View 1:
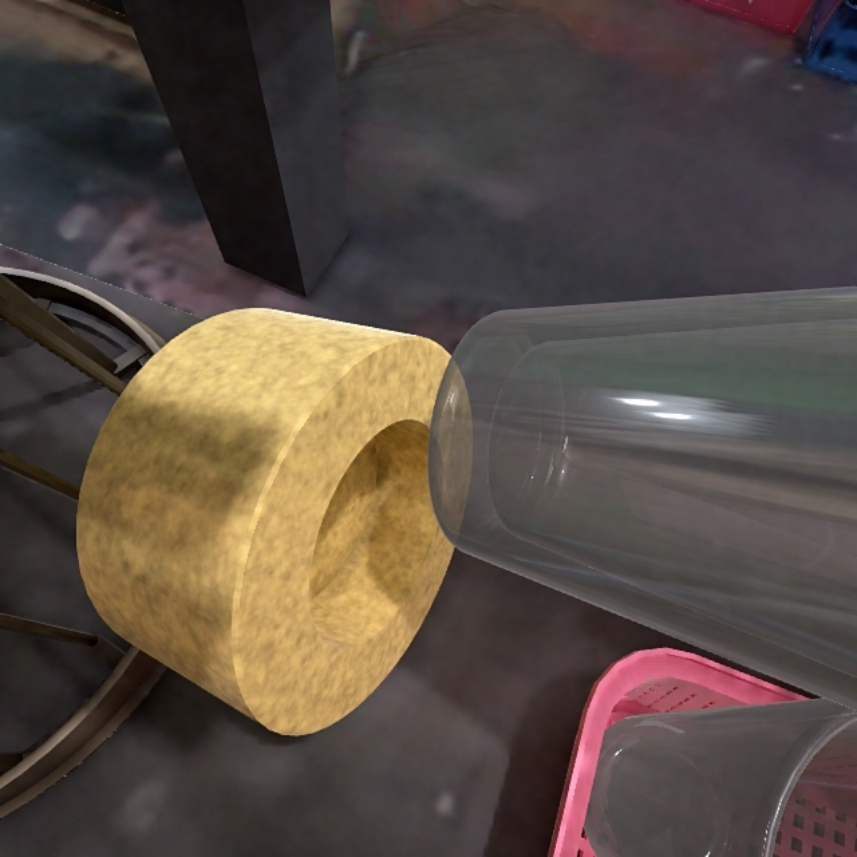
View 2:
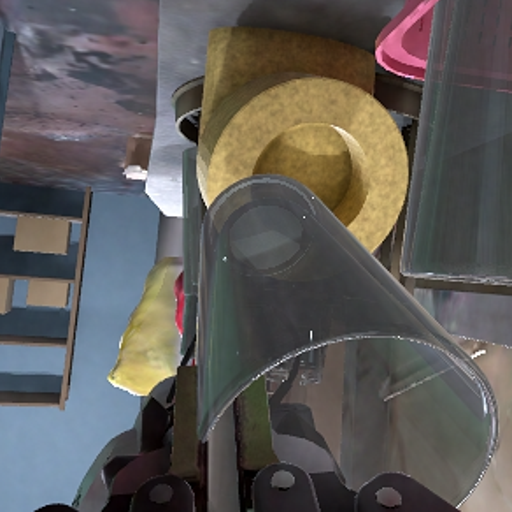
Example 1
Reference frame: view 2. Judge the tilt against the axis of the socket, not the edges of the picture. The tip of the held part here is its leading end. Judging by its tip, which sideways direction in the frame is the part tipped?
Right
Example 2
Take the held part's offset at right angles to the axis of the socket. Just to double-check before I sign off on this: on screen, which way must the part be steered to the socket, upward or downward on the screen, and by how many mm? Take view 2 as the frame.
Upward, 14 mm
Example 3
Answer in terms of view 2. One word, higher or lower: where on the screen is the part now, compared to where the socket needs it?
lower
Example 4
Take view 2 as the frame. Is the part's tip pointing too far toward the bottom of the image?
No
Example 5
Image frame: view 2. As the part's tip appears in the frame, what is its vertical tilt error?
Tip tilted up
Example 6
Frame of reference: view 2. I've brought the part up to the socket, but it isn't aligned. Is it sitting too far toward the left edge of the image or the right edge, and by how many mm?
The left edge, 28 mm
